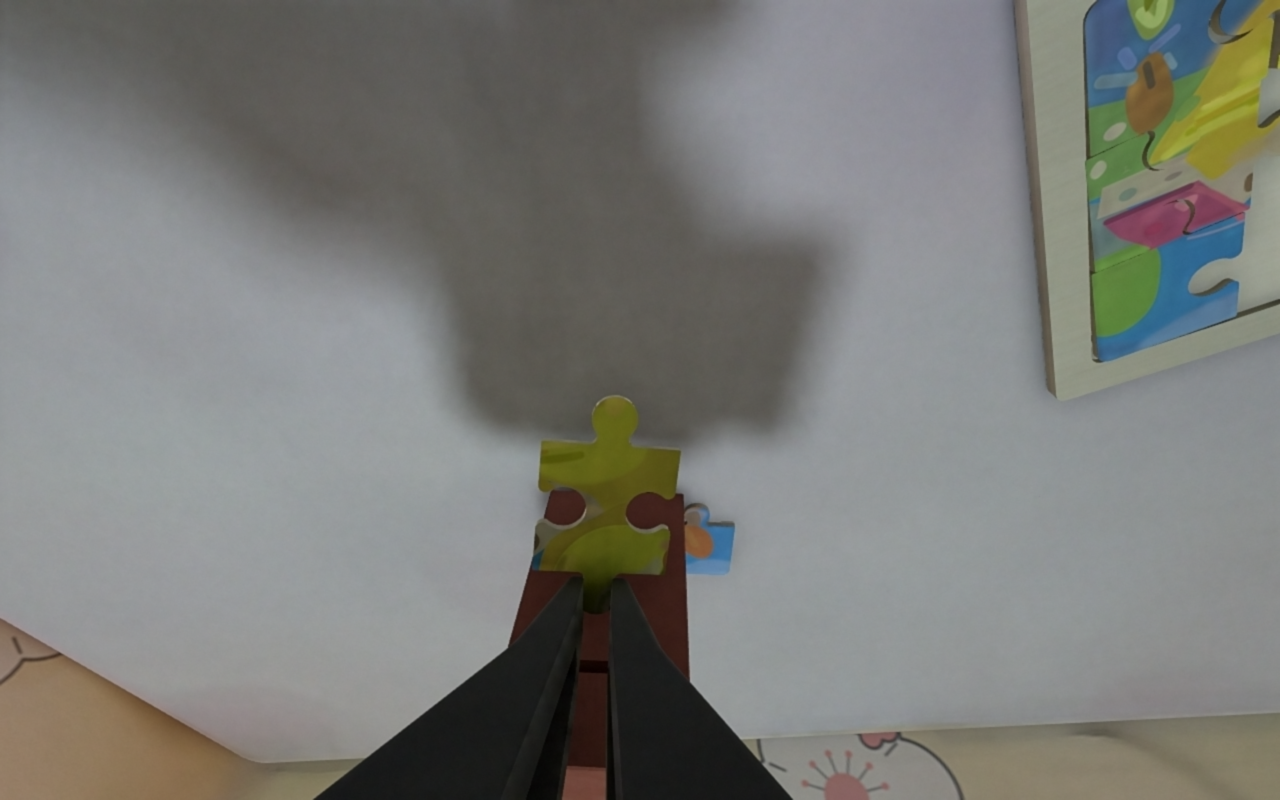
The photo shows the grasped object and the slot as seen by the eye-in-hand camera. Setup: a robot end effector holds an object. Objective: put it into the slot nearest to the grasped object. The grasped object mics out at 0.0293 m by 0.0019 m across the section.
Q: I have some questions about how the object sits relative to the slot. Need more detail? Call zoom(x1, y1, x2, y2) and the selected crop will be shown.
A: zoom(390, 330, 850, 790)
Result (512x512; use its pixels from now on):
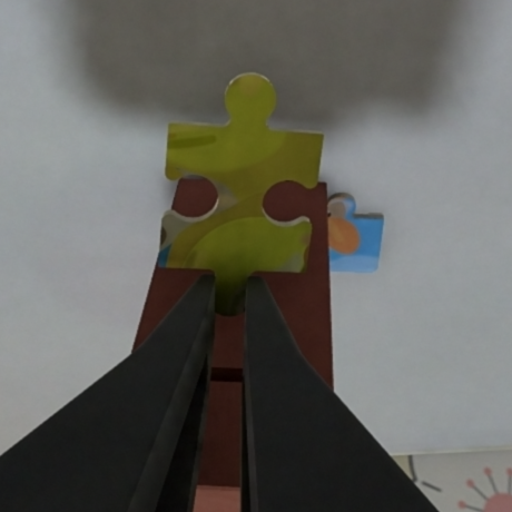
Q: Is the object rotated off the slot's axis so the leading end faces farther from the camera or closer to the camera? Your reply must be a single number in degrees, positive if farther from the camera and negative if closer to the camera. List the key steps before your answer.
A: If it were straight, the object would be seen about 32° from end-on
It's seen about 55° from end-on
Its tail end leans 55 - 32 = 23° farther from the camera, so its leading end points closer to the camera
=> -23
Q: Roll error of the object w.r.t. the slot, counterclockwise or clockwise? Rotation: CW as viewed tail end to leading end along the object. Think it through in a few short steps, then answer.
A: Across its leading end, its midline runs from (211, 313) to (245, 314)
Matched to the slot, that would run from (211, 311) to (245, 315)
So it's rolled about 8° counterclockwise
=> counterclockwise
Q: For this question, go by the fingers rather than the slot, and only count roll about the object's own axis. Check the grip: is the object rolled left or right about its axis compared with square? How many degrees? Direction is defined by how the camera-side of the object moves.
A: 5 degrees right
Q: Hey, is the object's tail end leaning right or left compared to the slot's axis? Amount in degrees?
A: 11 degrees right
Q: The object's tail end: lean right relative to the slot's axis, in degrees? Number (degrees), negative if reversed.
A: +11
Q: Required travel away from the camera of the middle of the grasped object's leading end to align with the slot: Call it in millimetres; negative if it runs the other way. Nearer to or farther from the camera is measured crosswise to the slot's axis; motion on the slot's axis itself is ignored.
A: +1.8
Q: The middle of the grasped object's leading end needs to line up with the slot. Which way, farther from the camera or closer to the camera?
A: farther
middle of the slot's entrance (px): (234, 374)
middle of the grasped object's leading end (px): (228, 313)
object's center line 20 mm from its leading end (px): (237, 222)
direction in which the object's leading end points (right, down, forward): [-0.11, 0.98, 0.19]
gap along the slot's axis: 27.9 mm
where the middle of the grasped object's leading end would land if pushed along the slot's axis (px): (236, 382)
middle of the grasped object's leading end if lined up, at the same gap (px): (226, 306)
